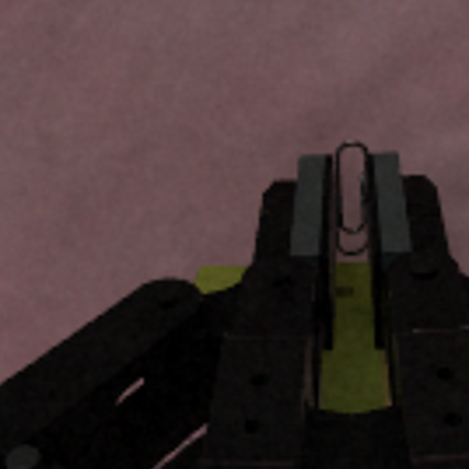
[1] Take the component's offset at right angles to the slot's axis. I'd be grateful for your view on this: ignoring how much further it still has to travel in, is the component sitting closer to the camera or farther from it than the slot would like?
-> farther

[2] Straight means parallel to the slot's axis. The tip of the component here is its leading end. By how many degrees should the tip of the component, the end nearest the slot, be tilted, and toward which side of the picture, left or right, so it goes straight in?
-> 4.6° to the right

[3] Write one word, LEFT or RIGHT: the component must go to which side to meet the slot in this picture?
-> LEFT

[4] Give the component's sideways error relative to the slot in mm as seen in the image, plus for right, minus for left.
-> +6 mm
